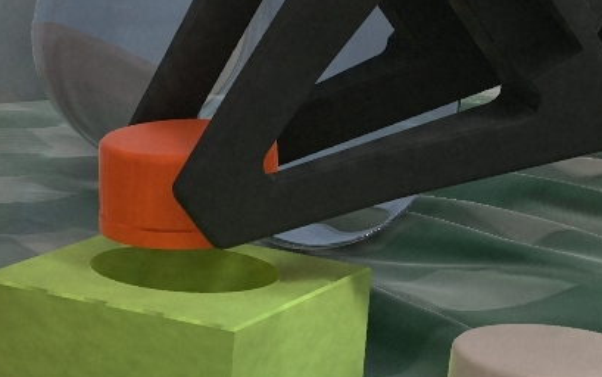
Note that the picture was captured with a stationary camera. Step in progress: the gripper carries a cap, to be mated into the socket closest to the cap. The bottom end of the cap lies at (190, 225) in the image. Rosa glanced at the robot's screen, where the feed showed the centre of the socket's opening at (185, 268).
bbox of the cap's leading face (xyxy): [99, 202, 281, 249]
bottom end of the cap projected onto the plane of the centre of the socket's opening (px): (188, 268)
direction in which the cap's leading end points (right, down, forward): [0.01, 0.96, 0.27]
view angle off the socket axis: 76°
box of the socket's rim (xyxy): [89, 245, 280, 292]
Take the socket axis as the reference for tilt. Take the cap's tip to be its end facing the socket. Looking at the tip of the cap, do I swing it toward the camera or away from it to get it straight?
Toward
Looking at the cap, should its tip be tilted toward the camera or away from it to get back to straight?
toward
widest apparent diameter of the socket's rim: 190 px
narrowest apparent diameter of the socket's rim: 46 px
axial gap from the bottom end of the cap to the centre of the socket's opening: 8.1 mm
